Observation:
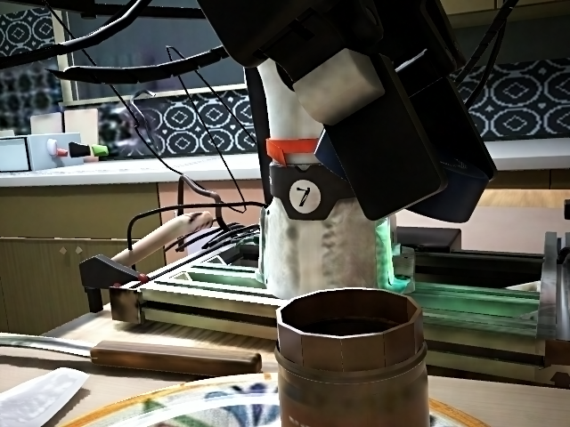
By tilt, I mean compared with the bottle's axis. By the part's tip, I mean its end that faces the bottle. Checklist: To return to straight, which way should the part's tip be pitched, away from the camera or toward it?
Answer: The tip should be pitched 7° toward the camera.

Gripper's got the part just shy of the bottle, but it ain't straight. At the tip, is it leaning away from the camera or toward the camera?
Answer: Away

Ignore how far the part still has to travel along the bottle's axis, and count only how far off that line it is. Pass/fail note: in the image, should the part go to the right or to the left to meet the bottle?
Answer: To the left

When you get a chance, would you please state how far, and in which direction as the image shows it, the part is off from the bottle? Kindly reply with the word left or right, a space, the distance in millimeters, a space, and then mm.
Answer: right 14.7 mm

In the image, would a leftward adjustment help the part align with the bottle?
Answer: Yes

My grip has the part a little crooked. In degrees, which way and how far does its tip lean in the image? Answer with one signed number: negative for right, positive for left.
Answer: 26°

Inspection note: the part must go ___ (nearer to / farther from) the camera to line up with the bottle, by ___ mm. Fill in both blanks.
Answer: Nearer to, 7.8 mm

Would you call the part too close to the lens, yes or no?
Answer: No
